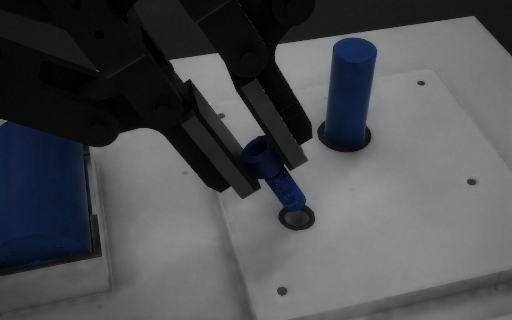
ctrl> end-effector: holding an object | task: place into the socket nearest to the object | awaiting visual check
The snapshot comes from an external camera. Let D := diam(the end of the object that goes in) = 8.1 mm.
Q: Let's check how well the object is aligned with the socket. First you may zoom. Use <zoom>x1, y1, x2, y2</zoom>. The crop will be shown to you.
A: <zoom>240, 120, 360, 240</zoom>
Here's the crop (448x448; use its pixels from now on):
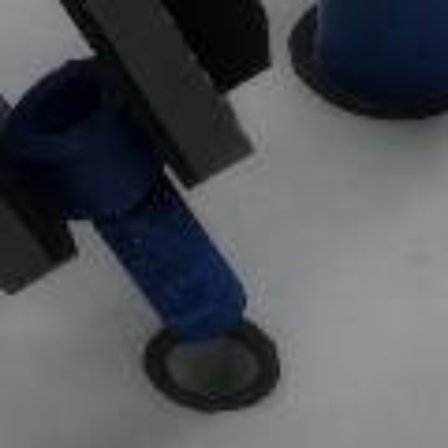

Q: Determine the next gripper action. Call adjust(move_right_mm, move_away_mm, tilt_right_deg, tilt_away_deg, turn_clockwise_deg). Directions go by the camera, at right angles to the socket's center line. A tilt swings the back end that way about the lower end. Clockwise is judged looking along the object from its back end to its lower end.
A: adjust(0.6, -0.3, 29, 0, 0)

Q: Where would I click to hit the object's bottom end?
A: [210, 313]

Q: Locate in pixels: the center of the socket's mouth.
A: [212, 361]

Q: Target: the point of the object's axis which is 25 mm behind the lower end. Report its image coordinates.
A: [82, 136]

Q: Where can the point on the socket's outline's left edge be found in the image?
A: [165, 358]

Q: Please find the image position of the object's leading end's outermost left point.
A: [170, 324]

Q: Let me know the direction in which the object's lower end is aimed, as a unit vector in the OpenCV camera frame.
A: [0.48, 0.66, 0.58]

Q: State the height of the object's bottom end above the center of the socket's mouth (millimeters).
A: 6 mm
